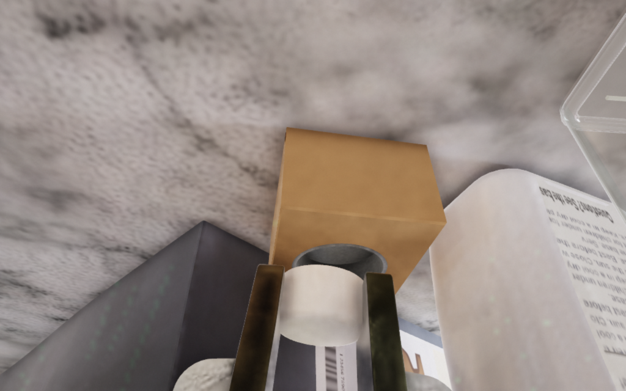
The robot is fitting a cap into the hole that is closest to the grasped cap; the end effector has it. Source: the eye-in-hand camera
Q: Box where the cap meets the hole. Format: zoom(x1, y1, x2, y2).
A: zoom(230, 171, 450, 391)
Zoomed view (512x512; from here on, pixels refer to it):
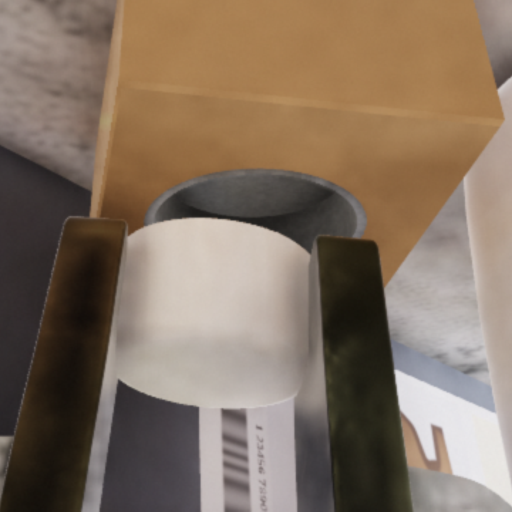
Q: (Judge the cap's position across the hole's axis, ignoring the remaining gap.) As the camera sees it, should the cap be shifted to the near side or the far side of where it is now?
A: the near side
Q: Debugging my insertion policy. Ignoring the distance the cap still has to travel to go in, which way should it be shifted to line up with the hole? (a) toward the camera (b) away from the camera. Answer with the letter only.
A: a
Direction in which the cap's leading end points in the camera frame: [0.09, -0.77, 0.64]
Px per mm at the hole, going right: 7.9
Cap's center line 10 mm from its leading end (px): (210, 343)
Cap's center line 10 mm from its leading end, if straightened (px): (217, 343)
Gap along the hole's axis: 4.6 mm
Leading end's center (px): (216, 265)
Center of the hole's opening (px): (255, 226)
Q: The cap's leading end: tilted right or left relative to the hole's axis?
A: Right
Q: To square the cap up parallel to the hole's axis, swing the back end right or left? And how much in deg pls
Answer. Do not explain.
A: Right, 4.9°
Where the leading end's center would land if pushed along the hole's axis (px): (216, 232)
